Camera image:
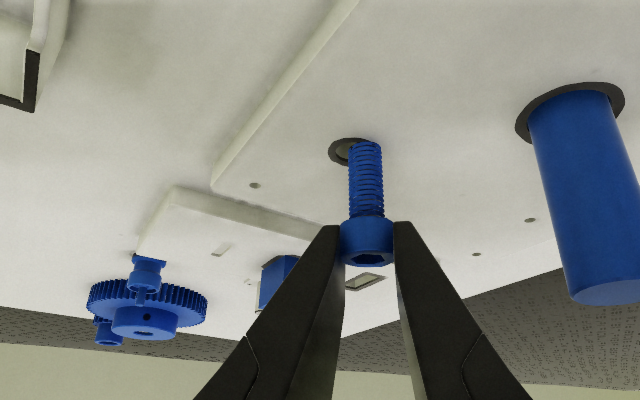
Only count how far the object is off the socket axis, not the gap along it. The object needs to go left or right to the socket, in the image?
Left
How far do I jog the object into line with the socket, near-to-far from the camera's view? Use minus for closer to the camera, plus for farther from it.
+2 mm
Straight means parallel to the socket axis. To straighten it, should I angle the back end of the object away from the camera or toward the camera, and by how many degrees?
Toward the camera, 4 degrees
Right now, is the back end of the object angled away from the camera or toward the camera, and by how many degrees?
Away from the camera, 4 degrees
